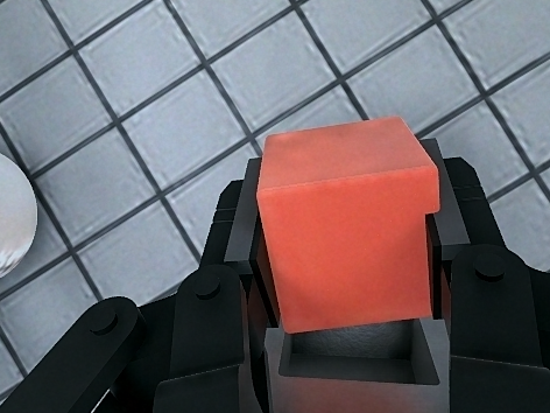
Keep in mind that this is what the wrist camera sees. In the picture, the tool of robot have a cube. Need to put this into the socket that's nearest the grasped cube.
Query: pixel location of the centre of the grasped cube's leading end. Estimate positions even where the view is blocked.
x=354, y=279

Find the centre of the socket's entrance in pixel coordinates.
x=354, y=335

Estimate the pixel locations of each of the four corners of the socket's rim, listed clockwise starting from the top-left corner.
x=290, y=298, x=414, y=303, x=441, y=386, x=277, y=375

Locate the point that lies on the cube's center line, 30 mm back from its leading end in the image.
x=340, y=170

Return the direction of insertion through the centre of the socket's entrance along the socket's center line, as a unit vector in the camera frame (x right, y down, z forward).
[-0.01, 0.97, 0.24]

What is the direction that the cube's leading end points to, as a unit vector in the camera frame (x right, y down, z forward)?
[0.16, 0.91, 0.39]

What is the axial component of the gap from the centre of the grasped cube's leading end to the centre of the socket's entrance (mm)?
16 mm

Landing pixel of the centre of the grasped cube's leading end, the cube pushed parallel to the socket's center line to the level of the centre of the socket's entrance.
x=352, y=335

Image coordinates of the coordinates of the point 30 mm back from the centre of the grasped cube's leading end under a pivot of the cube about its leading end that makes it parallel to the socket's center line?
x=359, y=162

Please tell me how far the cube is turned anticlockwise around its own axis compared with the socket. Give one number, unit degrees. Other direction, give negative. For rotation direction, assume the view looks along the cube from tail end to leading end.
4

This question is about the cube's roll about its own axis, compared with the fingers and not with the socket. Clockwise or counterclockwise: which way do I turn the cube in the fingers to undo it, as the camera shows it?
clockwise

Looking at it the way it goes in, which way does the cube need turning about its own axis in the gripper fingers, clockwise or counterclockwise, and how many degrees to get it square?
6° clockwise

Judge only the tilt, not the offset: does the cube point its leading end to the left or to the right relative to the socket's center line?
right

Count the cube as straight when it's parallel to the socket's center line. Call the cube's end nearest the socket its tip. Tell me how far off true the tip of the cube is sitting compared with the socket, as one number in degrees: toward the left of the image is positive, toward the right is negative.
-8°

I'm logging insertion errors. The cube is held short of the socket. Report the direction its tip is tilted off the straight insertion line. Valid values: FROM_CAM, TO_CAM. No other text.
FROM_CAM

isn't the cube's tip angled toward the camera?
no
